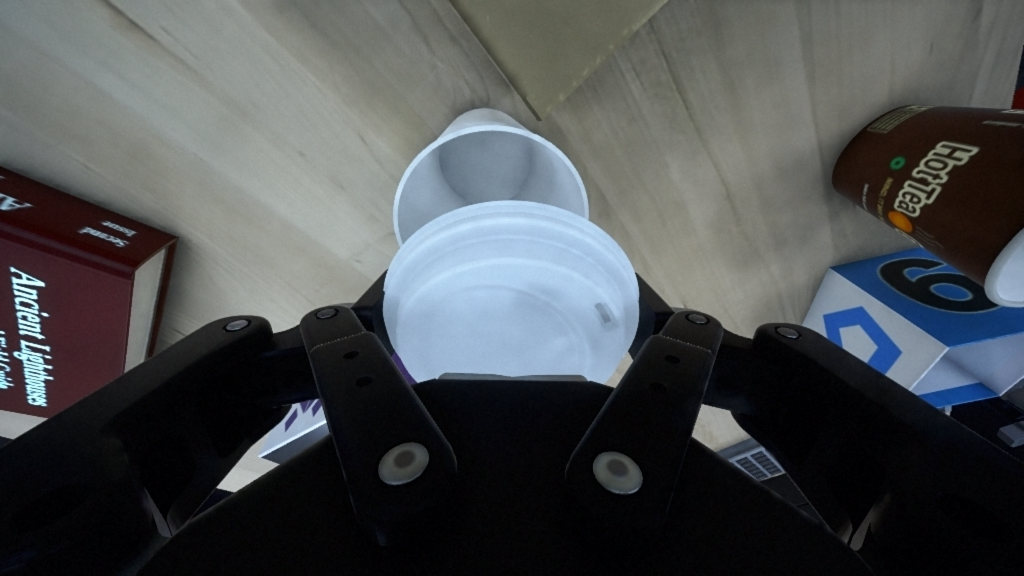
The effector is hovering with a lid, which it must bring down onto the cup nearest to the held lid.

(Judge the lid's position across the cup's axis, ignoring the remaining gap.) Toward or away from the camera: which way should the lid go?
Toward the camera
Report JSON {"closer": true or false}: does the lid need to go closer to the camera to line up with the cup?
{"closer": true}
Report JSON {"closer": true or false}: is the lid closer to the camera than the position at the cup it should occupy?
{"closer": false}
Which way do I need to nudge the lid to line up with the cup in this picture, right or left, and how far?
Left, 2.4 mm
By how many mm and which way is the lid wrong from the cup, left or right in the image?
2.4 mm right
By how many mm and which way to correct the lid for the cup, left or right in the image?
2.4 mm left
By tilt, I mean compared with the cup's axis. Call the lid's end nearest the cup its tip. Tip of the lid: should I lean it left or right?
Left.
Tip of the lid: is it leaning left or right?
Right.
